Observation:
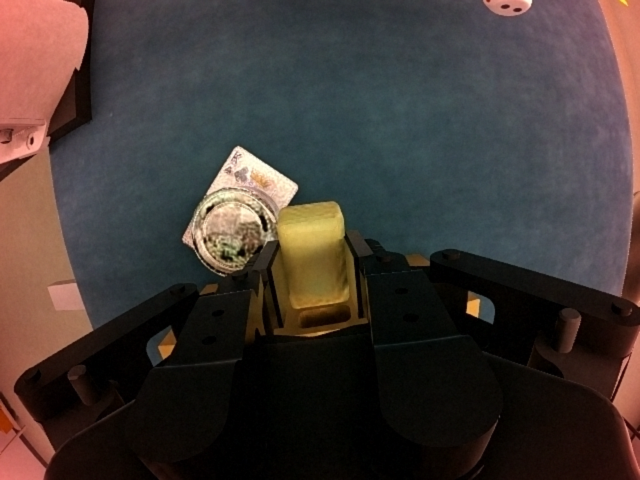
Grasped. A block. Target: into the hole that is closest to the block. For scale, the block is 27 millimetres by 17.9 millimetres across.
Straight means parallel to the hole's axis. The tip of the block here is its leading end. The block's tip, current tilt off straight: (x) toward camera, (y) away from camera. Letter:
y

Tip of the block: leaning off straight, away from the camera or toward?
Away

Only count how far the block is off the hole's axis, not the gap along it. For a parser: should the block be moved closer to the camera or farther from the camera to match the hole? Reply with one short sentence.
It should be moved farther from the camera.

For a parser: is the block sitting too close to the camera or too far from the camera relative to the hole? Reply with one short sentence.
It is too close to the camera.

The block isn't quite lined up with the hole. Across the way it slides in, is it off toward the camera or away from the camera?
toward
